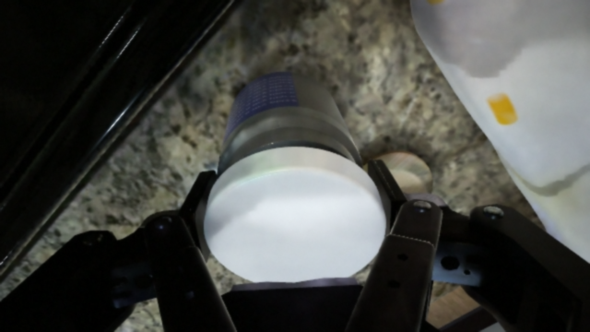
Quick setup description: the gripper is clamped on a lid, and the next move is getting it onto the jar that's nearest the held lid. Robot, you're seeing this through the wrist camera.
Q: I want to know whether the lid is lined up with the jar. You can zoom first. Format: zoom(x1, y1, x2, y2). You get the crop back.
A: zoom(200, 62, 470, 332)
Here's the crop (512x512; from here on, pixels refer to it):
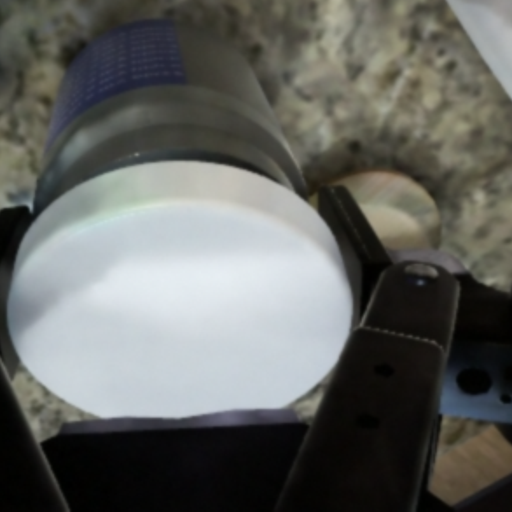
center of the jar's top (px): (177, 273)
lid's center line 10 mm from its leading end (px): (180, 331)
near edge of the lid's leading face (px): (166, 158)
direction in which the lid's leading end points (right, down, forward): [-0.01, -0.63, 0.78]
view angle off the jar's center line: 38°
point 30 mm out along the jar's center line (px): (186, 382)
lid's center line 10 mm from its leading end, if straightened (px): (182, 326)
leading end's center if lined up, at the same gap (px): (178, 290)
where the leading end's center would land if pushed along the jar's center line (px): (177, 275)
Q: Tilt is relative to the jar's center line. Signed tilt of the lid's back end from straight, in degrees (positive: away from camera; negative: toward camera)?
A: +8°
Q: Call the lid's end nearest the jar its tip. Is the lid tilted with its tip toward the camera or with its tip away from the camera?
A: It's tilted 8° with its tip toward the camera.
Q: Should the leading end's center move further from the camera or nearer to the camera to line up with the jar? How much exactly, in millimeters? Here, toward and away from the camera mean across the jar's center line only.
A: 0.4 mm nearer
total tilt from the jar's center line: 8°
